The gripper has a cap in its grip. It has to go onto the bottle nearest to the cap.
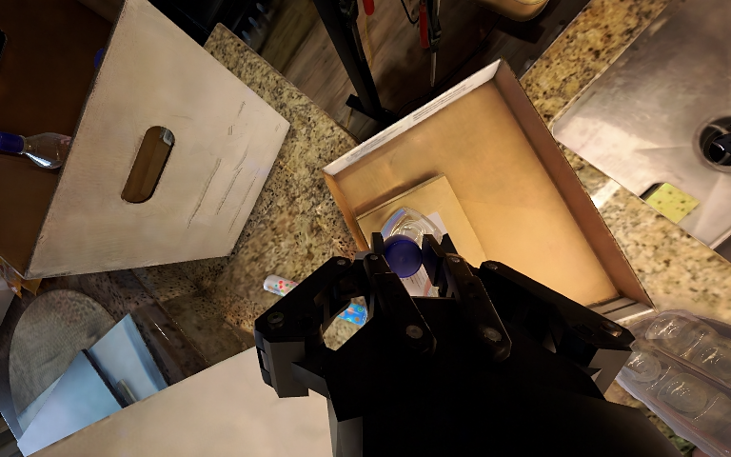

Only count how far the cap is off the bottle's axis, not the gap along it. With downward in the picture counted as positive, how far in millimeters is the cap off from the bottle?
+5.3 mm
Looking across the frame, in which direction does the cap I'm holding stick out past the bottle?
To the left.
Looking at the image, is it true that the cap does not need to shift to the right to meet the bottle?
No
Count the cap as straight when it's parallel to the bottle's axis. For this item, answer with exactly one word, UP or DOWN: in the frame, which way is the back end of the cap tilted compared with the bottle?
DOWN
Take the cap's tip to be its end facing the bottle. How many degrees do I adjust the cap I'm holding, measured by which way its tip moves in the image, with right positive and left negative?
14°
